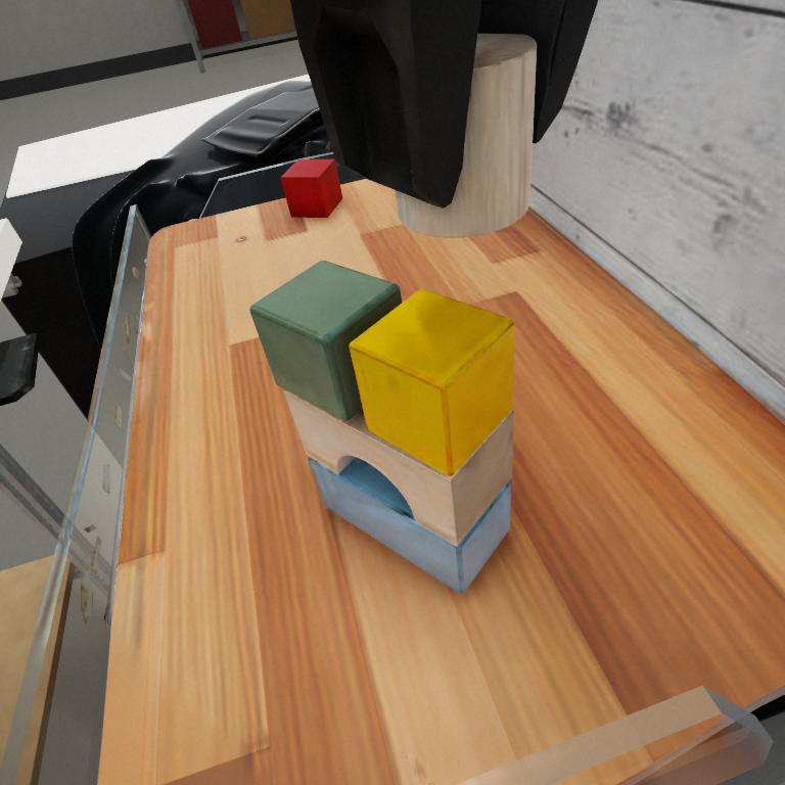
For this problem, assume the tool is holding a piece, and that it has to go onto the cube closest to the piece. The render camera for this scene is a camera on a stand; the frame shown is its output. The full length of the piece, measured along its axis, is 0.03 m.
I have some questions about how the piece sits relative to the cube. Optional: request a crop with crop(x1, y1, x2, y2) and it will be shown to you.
crop(320, 110, 670, 460)
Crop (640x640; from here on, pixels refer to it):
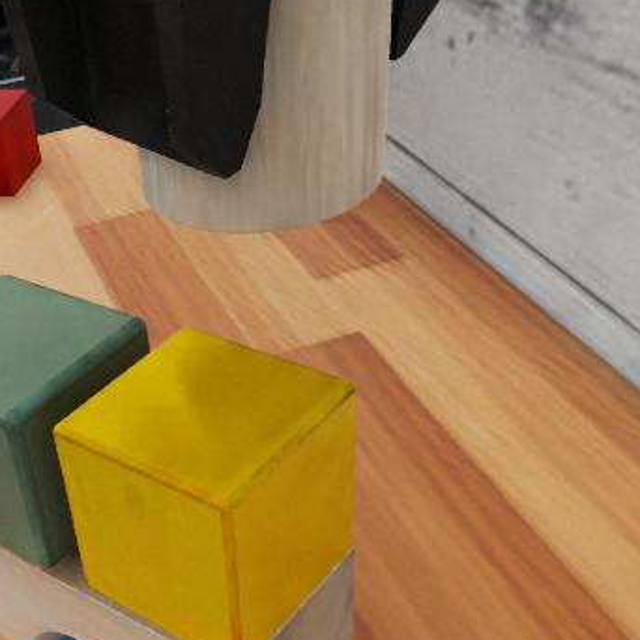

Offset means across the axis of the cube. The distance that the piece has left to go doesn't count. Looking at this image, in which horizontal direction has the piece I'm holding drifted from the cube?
To the right.

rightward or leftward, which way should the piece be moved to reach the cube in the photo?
leftward

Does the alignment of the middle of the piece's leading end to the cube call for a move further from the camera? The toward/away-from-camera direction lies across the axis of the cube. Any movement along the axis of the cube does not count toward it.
No

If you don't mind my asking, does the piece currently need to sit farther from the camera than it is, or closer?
closer

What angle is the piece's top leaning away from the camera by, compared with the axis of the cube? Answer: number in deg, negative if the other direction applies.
0
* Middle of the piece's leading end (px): (261, 177)
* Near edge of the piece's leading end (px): (268, 234)
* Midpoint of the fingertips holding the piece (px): (248, 79)
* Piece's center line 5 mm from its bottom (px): (259, 136)
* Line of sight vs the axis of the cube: 53°

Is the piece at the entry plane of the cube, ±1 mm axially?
No
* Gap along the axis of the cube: 22.2 mm
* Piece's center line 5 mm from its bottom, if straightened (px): (259, 136)
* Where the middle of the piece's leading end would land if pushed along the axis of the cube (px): (267, 335)
